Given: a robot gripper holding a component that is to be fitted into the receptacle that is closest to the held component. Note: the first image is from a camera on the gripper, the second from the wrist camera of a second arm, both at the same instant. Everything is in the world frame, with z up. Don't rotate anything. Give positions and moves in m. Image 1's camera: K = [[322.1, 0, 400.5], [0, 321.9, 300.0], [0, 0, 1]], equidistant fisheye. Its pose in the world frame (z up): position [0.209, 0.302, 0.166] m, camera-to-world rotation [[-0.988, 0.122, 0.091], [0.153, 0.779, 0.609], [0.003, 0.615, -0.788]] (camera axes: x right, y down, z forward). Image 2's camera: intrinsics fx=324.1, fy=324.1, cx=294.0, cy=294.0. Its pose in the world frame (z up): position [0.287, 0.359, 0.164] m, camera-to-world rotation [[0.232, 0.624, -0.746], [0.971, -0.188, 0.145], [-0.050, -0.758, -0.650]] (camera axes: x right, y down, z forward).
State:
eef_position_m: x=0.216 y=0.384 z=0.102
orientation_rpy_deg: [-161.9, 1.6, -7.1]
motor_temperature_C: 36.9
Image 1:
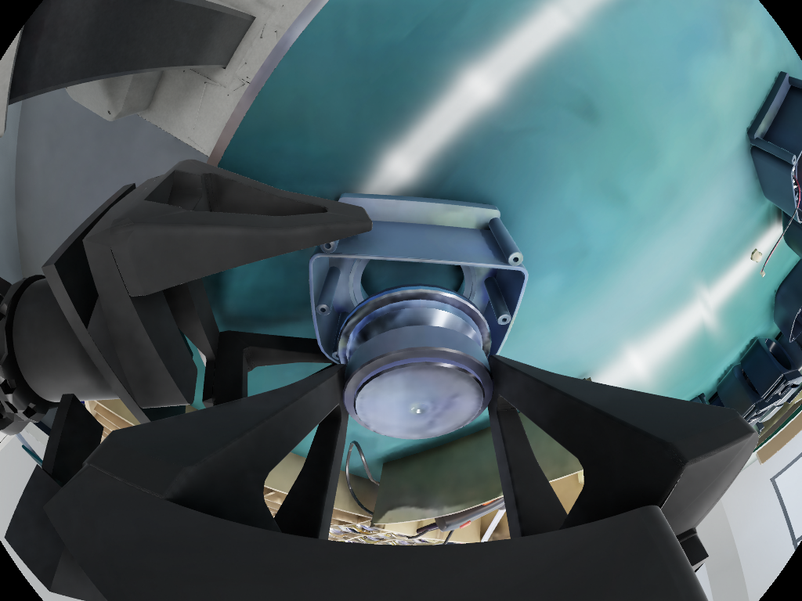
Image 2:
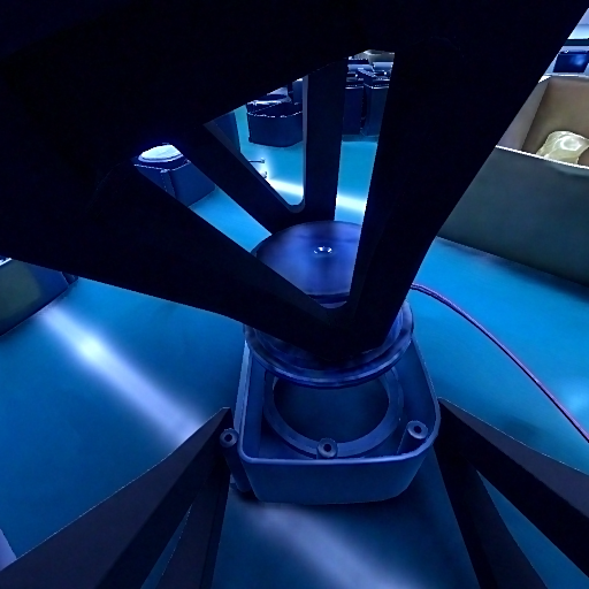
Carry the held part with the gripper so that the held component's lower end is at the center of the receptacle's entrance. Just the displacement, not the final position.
x=0.000 y=0.003 z=-0.014
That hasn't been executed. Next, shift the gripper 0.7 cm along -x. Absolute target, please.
x=0.209 y=0.384 z=0.102
